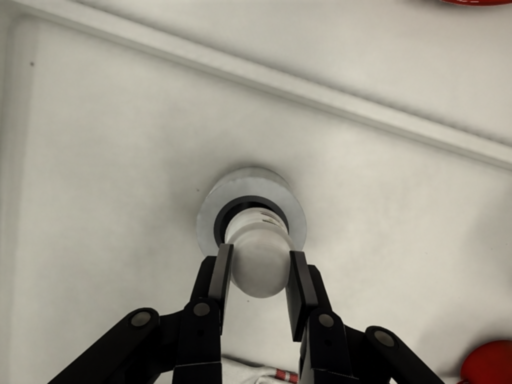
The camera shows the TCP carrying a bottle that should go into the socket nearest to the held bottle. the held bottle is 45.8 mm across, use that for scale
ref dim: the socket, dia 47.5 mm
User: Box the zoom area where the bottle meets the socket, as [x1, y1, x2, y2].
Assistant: [200, 170, 390, 360]
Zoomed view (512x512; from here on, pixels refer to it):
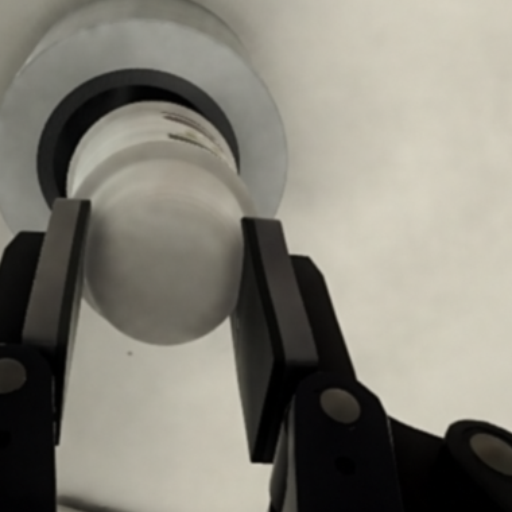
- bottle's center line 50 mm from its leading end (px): (162, 240)
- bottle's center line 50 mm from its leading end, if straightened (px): (152, 288)
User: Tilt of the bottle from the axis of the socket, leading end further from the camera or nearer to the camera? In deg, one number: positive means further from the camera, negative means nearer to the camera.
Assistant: 12
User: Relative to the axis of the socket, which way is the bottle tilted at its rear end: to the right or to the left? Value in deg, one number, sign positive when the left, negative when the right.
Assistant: -2
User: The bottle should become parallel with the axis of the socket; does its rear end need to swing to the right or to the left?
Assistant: left
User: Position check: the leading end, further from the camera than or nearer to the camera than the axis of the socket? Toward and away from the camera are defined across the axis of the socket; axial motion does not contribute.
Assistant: further
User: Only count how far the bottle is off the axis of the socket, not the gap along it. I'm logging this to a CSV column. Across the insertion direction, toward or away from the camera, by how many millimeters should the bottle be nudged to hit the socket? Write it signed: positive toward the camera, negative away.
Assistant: 2.3
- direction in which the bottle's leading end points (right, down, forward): [-0.04, -0.04, 1.00]
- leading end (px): (152, 185)
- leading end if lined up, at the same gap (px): (137, 177)
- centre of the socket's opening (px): (138, 166)
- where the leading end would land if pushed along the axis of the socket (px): (152, 174)
